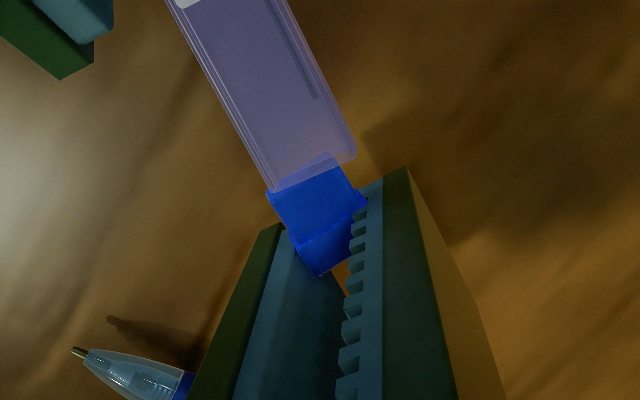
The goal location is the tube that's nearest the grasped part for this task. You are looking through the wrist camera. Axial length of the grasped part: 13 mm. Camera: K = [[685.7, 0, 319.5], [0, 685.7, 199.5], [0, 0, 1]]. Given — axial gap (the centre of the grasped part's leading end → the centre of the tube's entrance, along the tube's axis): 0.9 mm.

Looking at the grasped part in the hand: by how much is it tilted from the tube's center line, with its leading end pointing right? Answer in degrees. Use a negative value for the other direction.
-4
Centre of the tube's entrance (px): (314, 169)
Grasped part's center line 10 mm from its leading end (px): (336, 233)

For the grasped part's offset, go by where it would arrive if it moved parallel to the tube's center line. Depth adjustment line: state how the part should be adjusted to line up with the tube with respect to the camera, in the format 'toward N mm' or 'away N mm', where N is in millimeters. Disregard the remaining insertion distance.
toward 3.8 mm

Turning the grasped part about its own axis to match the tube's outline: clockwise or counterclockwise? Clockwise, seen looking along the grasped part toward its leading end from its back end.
Counterclockwise
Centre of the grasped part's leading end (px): (298, 175)
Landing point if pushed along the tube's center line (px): (295, 169)
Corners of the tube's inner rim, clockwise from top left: (280, 179), (353, 147), (352, 158), (275, 191)

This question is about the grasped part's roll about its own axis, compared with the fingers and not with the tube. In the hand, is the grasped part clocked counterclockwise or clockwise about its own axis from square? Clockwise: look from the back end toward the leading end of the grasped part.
Clockwise

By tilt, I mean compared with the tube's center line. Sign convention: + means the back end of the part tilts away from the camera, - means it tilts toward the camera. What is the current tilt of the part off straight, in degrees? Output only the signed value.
+13

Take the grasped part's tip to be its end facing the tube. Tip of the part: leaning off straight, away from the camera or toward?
Toward
